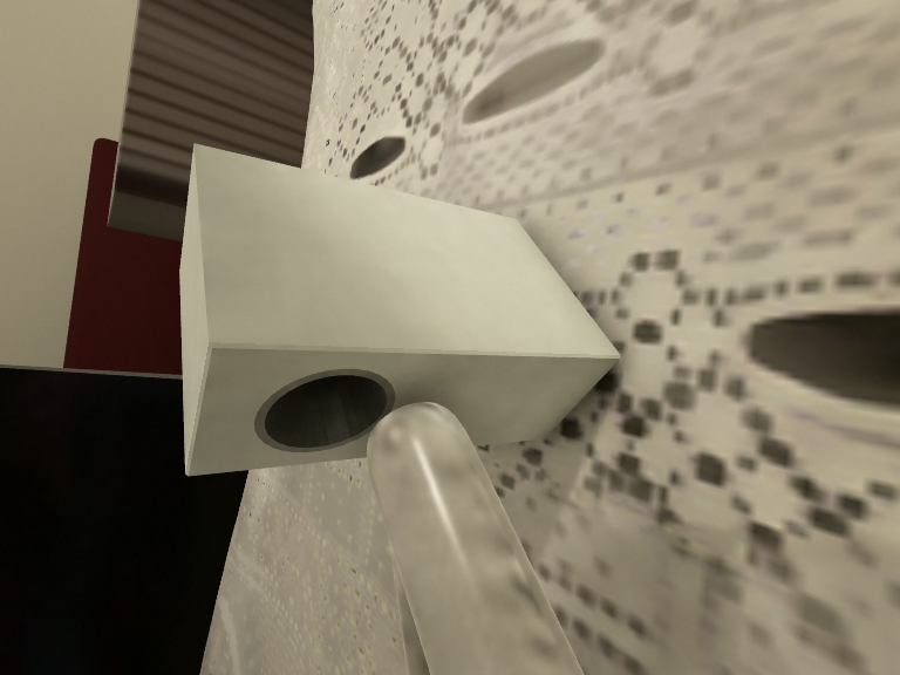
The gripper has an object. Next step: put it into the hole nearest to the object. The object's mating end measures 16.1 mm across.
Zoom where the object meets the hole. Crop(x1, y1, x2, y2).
crop(180, 195, 660, 675)
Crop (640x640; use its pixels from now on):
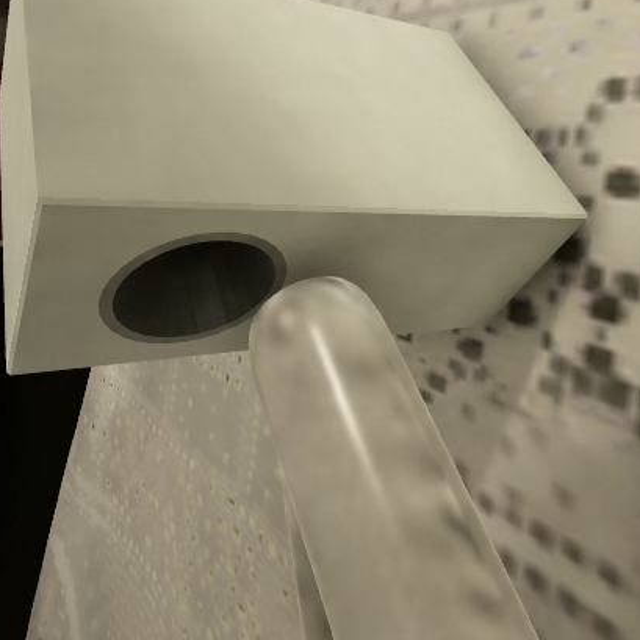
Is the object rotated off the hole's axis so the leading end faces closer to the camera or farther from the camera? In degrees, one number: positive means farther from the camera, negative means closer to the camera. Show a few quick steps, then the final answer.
If it were straight, the object would be seen about 61° from end-on
It's seen about 62° from end-on
Its rear end leans 62 - 61 = 1° farther from the camera, so its leading end points closer to the camera
So: -1
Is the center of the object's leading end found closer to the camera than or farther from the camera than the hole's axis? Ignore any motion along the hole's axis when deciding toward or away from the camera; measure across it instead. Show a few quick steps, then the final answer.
Leading end at [301, 302], hole at [197, 292]
Gap along the axis ≈ 3.4 mm
Pushed straight in, it lands at [293, 279]
Its miss has a component of 17.5 px farther from the camera
Scale that way ≈ 4.56 px/mm
Offset = 17.5 / 4.56 = 3.8 mm
So: farther
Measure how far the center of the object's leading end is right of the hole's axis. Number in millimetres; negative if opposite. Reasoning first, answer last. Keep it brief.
Leading end at [301, 302], hole at [197, 292]
Gap along the axis ≈ 3.4 mm
Pushed straight in, it lands at [293, 279]
Its miss has a component of 95.0 px right
Scale that way ≈ 8.69 px/mm
Offset = 95.0 / 8.69 = 10.9 mm
So: 10.9
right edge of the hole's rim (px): [275, 267]
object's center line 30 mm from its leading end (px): [408, 572]
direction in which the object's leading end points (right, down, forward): [-0.38, -0.73, 0.57]
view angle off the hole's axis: 57°
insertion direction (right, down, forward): [-0.36, -0.72, 0.59]
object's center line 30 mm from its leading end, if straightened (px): [401, 575]
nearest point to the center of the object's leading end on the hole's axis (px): [204, 317]
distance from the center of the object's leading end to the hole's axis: 11.6 mm
